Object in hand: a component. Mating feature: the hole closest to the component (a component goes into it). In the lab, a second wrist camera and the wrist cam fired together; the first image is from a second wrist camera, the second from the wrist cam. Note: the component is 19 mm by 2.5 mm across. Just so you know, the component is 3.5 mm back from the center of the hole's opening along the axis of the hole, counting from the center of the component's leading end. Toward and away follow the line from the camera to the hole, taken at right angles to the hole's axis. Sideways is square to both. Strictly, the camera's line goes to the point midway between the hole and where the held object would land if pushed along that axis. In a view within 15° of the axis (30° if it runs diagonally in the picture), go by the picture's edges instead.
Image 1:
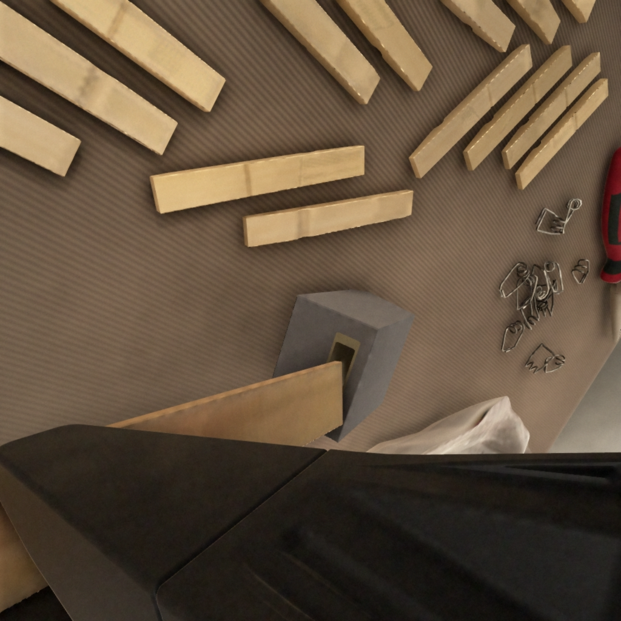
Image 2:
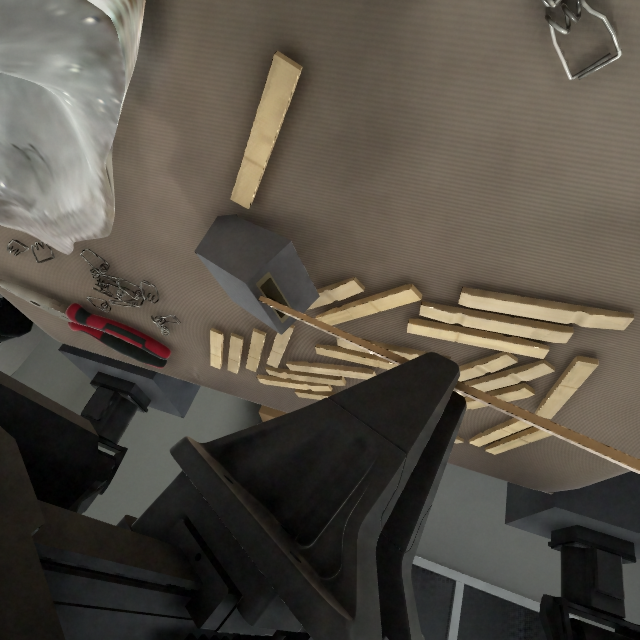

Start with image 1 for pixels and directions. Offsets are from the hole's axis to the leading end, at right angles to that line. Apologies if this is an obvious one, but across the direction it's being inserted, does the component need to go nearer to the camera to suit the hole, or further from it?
further

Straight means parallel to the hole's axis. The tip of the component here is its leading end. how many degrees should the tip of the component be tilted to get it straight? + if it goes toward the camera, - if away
-4°

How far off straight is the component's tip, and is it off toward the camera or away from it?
4°, toward the camera

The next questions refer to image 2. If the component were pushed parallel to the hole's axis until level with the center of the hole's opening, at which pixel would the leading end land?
(268, 301)

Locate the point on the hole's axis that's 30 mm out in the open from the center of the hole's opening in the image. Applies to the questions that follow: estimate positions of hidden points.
(318, 324)

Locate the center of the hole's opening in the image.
(275, 298)

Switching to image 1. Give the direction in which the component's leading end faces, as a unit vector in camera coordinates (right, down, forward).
[0.53, -0.04, 0.84]

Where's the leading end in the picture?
(338, 392)

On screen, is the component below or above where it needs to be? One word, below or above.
below

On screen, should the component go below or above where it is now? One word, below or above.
above

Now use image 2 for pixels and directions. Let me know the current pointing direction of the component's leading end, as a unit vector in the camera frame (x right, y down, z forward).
[-0.73, -0.31, 0.61]

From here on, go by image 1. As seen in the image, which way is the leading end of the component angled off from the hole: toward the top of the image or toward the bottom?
bottom

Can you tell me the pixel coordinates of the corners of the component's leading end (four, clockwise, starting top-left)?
(334, 360), (341, 361), (342, 424), (335, 423)

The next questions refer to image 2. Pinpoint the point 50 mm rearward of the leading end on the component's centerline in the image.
(360, 343)

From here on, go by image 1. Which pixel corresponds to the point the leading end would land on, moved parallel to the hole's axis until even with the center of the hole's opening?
(343, 390)

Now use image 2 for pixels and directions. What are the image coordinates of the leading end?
(273, 304)

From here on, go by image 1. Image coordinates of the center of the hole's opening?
(334, 379)

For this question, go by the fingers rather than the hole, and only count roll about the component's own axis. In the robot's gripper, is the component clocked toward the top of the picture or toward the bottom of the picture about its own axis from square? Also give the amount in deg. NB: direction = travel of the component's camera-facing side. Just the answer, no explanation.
up, 21 degrees

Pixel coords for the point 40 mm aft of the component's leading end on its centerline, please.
(251, 428)

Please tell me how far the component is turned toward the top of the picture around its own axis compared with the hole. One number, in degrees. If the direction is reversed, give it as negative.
21

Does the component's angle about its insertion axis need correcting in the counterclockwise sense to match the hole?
No.

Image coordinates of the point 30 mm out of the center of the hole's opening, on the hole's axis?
(285, 406)

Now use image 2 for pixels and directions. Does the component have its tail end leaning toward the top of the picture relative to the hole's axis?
yes
